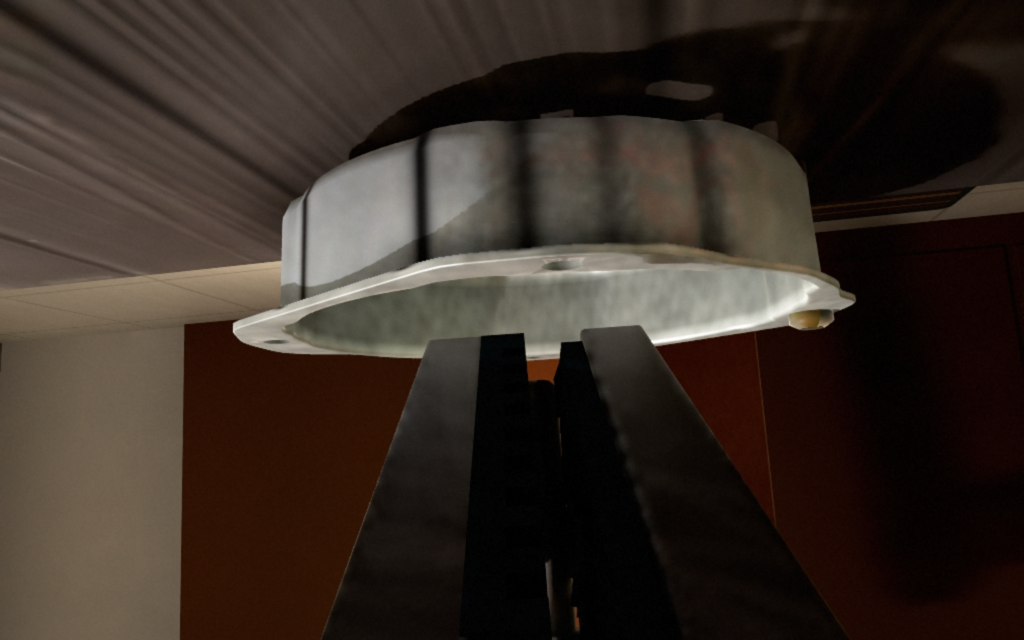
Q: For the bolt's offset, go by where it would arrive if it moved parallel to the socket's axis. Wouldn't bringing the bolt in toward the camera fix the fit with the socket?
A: No
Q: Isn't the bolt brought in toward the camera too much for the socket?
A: Yes
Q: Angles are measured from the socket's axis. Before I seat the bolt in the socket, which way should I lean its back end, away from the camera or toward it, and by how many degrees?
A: Away from the camera, by 5 degrees.
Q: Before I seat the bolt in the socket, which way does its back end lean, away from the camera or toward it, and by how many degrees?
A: Toward the camera, by 5 degrees.
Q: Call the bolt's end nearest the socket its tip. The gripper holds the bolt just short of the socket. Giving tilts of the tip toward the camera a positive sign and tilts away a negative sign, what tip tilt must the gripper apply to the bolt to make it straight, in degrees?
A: +5°
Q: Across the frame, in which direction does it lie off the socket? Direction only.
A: left
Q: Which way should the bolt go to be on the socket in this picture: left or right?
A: right
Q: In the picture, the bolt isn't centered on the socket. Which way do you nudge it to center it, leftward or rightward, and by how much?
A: Rightward, 3.7 mm
